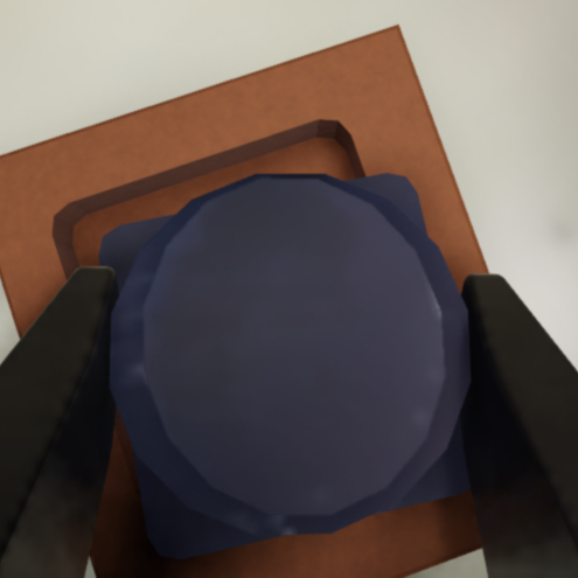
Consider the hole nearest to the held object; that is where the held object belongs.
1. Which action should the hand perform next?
Tilt the held object's tail end 5° toward the bottom of the picture, pivoting on its leading end. Roll it 7° anticlockwise, as seen from its tail end. Move the held object 5.9 mm to the left and 6.6 mm toward the top of the picture. Then push it straight in.
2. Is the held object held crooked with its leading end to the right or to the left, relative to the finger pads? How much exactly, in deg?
0°
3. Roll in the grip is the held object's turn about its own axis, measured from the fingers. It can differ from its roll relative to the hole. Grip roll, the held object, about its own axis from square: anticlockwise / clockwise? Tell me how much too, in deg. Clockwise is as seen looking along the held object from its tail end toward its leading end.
Anticlockwise, 12°
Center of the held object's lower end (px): [288, 358]
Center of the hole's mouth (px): [245, 308]
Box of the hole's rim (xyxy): [44, 111, 448, 516]
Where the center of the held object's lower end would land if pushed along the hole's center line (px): [288, 357]
